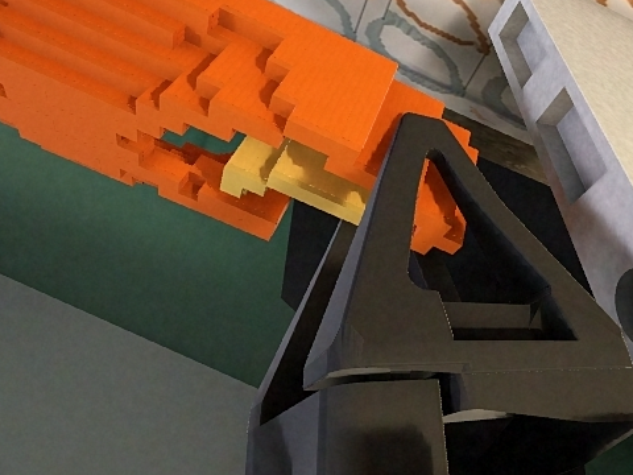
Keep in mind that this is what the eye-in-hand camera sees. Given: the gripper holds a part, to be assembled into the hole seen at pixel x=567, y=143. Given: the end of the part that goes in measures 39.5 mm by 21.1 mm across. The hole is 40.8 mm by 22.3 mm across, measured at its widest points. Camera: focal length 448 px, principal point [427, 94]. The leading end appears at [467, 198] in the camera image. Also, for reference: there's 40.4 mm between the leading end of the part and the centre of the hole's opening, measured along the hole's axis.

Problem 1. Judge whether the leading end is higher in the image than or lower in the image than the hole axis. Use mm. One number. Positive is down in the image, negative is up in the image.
23.8
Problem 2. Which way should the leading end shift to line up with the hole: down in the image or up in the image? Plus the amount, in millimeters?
23.8 mm up
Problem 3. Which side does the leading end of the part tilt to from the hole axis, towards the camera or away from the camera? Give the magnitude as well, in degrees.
12° towards
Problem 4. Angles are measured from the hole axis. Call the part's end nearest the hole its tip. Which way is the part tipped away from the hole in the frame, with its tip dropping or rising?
dropping
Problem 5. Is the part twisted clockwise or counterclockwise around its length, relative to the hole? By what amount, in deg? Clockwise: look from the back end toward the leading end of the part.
4° clockwise
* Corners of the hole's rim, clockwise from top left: [564, 86], [608, 170], [570, 206], [535, 122]
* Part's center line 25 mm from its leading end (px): [401, 168]
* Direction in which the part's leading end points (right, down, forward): [0.89, 0.43, 0.12]
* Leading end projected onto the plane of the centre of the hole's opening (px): [562, 206]
